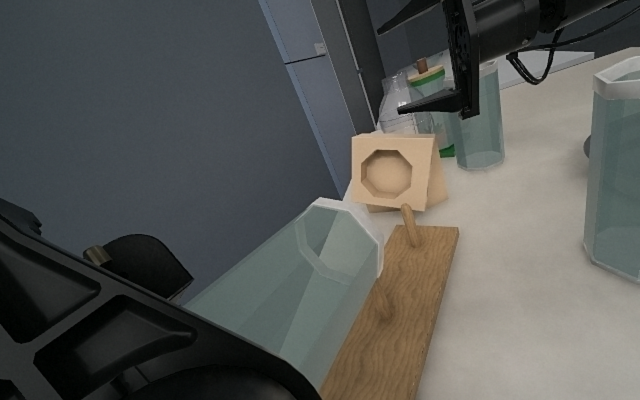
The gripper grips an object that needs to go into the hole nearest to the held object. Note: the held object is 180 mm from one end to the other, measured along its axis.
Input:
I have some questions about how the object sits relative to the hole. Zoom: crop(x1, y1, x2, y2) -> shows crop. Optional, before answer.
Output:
crop(230, 100, 530, 400)
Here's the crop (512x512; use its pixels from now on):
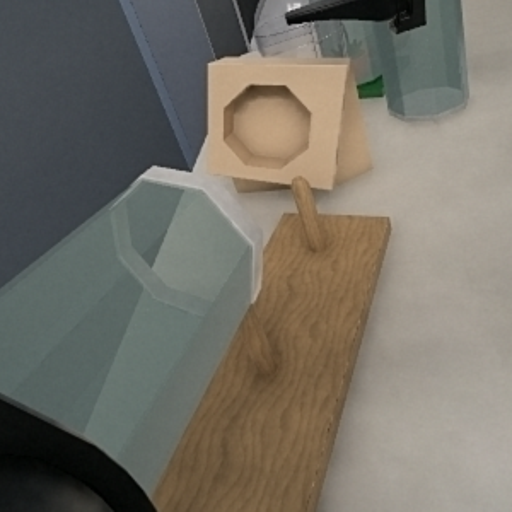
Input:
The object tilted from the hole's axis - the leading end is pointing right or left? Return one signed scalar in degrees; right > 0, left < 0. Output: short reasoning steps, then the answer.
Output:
Leading end at (187, 239)
50 mm back along its center line: (133, 303)
If it were straight, that would be at (141, 297)
The difference has a component of 9.5 px left
At about 2.23 px/mm, that's 9.5 / 2.23 = 4.3 mm
Its tail end leans asin(4.3 / 50) = 5° that way, so its leading end points right
Final answer: +5
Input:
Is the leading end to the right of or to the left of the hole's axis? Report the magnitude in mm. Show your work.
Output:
Leading end at (187, 239), hole at (264, 127)
Gap along the axis ≈ 206.9 mm
Pushed straight in, it lands at (270, 133)
Its miss has a component of 6.8 px right
Scale that way ≈ 1.09 px/mm
Offset = 6.8 / 1.09 = 6.2 mm
Final answer: Right, 6.2 mm
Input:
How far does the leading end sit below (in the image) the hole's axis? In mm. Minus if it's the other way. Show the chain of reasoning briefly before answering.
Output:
Leading end at (187, 239), hole at (264, 127)
Gap along the axis ≈ 206.9 mm
Pushed straight in, it lands at (270, 133)
Its miss has a component of 4.8 px toward the bottom of the picture
Scale that way ≈ 1.04 px/mm
Offset = 4.8 / 1.04 = 4.6 mm
Final answer: +4.6
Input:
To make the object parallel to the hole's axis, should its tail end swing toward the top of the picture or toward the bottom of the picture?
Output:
Up
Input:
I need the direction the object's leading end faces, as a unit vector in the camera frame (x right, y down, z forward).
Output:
[0.52, -0.41, 0.75]
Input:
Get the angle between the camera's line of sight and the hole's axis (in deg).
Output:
19°
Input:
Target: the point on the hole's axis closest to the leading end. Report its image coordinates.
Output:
(176, 228)
